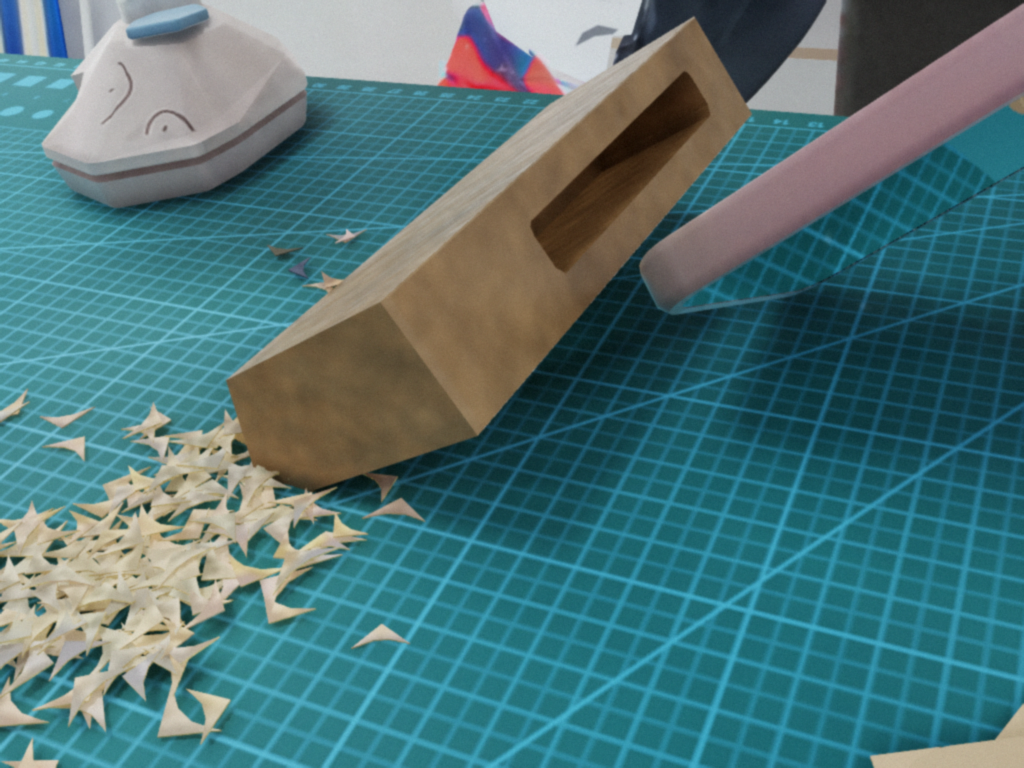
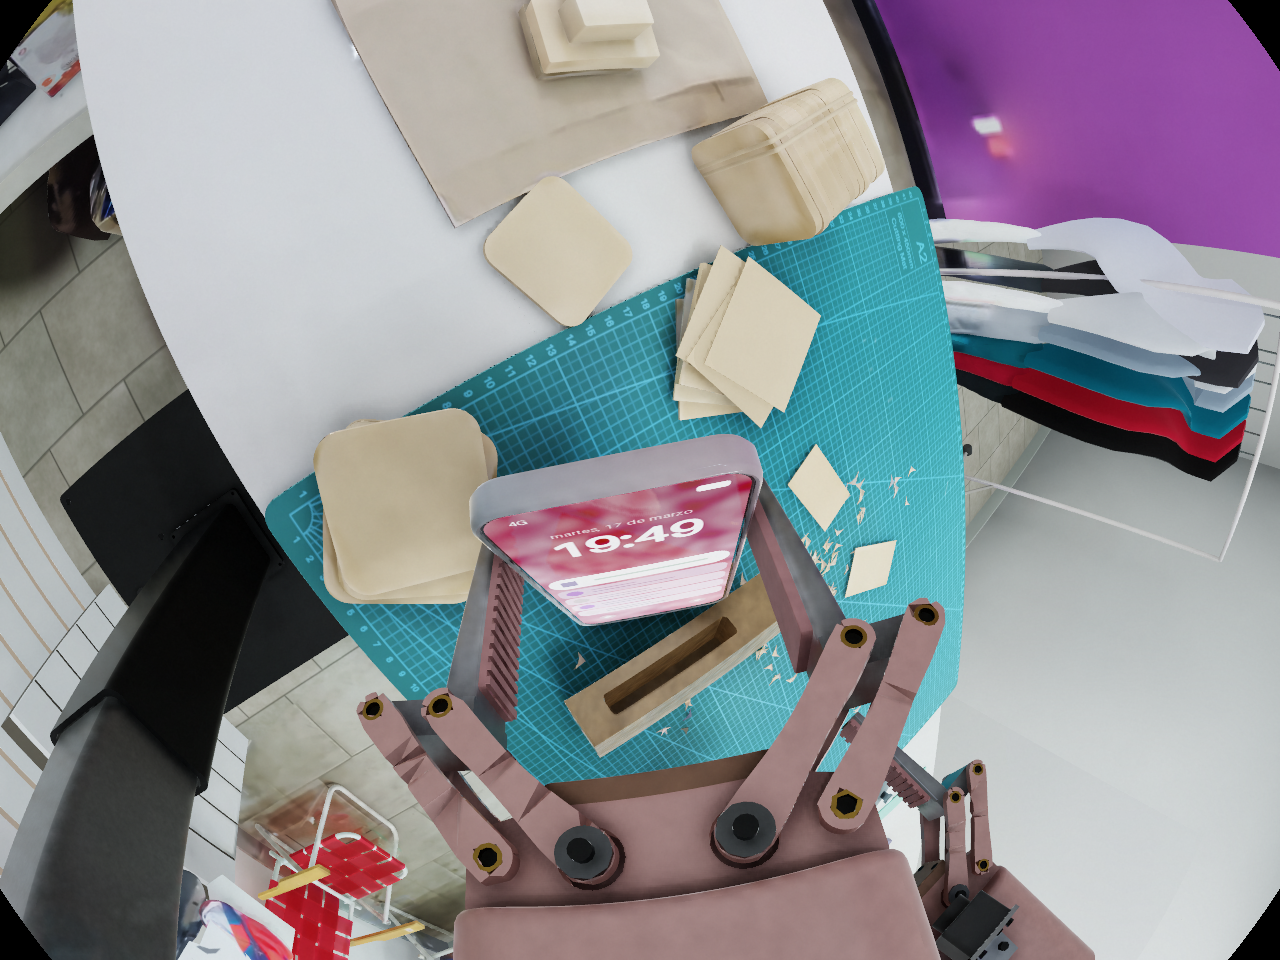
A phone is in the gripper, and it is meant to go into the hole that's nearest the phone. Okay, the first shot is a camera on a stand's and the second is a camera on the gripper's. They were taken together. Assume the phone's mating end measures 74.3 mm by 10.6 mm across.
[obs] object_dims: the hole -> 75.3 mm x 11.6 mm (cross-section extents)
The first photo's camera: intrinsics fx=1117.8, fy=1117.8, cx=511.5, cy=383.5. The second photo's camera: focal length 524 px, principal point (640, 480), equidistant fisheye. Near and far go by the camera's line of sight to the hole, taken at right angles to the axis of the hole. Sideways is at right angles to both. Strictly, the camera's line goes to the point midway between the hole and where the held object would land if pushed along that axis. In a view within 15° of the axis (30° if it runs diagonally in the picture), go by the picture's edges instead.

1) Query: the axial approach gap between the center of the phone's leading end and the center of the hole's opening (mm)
7.5

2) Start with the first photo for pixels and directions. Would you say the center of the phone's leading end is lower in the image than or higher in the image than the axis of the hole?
Lower

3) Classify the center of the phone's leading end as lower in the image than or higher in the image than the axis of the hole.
Lower

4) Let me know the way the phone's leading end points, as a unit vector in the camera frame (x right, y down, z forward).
[-0.70, 0.43, 0.57]

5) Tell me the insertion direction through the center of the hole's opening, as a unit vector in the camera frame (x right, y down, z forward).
[-0.67, 0.25, 0.70]

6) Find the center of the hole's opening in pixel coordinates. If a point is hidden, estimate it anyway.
(630, 162)

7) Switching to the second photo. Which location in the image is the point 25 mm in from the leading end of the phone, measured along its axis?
(648, 594)

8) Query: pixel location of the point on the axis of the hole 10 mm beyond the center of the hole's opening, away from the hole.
(673, 658)

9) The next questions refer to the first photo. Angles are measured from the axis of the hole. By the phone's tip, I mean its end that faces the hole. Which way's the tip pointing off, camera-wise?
Toward the camera.

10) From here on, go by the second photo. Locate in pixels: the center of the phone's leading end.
(652, 605)

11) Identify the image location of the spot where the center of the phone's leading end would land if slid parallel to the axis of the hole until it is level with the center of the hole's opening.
(651, 611)

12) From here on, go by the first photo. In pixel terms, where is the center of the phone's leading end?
(718, 285)

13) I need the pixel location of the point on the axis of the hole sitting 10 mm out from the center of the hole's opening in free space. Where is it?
(668, 142)

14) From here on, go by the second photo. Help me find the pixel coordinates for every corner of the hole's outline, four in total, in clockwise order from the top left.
(601, 696), (724, 614), (738, 631), (614, 715)

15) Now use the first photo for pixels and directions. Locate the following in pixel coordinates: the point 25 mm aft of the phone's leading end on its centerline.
(824, 221)

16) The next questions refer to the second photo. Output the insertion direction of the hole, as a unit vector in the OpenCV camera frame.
[-0.02, 0.60, 0.80]

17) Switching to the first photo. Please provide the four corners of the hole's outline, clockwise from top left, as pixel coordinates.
(527, 225), (686, 68), (712, 112), (562, 277)

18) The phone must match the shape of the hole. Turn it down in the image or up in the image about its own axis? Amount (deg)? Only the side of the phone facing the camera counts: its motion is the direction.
25 degrees down

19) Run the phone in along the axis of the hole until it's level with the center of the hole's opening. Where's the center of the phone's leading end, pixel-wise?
(689, 296)

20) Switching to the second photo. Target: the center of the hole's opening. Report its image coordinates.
(672, 664)
